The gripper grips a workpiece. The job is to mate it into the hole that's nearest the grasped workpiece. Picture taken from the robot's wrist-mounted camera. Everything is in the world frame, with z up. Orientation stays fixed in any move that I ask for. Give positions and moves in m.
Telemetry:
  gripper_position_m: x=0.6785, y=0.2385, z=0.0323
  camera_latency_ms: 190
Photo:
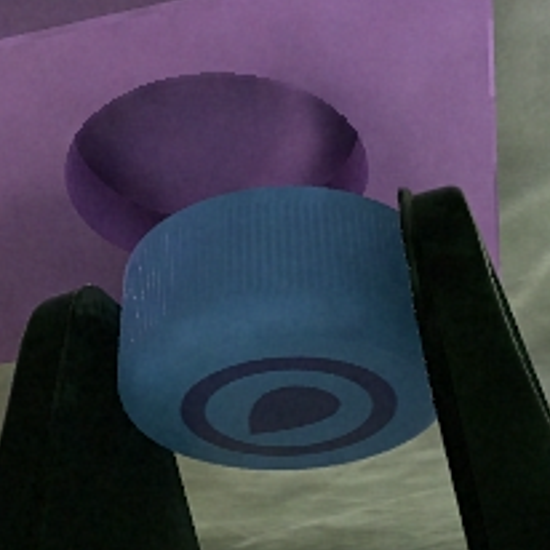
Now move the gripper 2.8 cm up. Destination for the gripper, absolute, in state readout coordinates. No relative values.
x=0.6785, y=0.2385, z=0.0603

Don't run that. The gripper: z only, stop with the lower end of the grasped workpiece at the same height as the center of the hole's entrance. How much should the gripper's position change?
x=0.0000, y=0.0000, z=-0.0149

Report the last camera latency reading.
190 ms
